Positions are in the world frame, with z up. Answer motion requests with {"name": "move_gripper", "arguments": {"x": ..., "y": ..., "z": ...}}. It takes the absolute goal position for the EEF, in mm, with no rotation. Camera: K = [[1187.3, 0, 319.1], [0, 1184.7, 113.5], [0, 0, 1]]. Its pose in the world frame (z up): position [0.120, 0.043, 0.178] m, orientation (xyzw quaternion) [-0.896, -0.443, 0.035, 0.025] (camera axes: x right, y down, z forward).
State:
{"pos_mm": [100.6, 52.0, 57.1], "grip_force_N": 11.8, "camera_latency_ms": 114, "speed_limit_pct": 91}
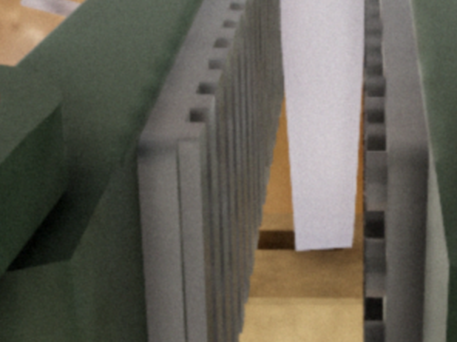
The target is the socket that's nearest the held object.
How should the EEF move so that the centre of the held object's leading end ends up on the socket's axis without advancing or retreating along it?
{"name": "move_gripper", "arguments": {"x": 98.2, "y": 50.0, "z": 55.2}}
